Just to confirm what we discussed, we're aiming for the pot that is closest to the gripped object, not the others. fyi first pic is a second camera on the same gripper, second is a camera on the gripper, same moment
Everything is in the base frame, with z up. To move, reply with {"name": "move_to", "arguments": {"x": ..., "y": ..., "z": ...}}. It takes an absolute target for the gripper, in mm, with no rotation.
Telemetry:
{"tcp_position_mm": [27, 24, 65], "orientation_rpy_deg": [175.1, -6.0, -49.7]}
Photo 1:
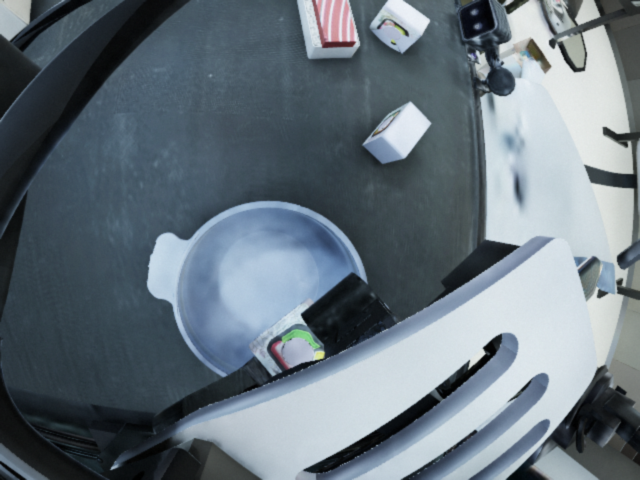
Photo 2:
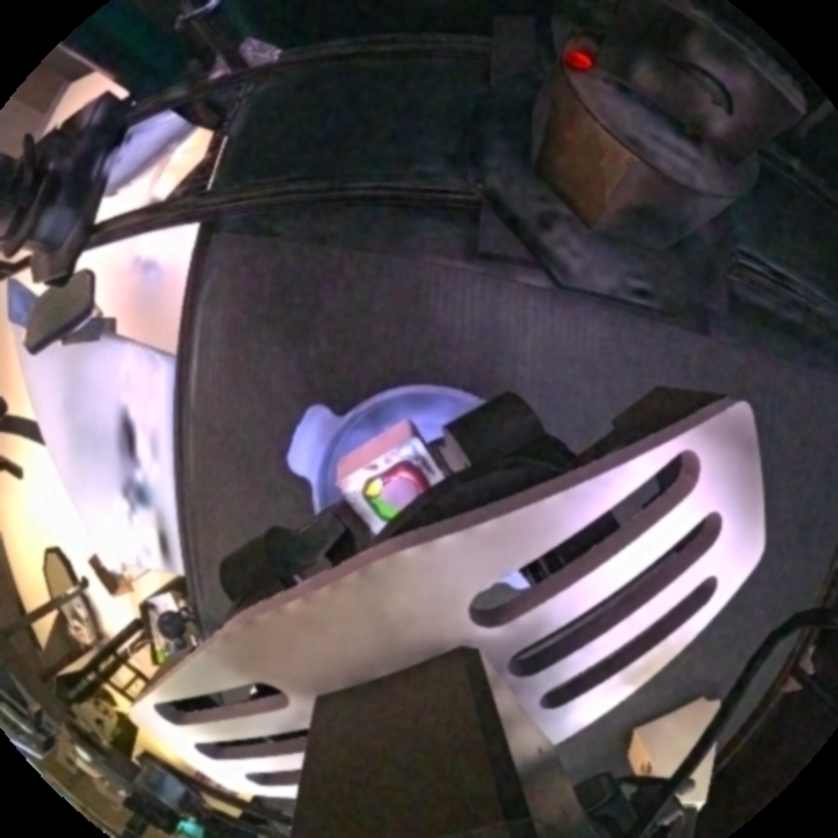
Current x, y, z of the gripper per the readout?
[27, 24, 65]
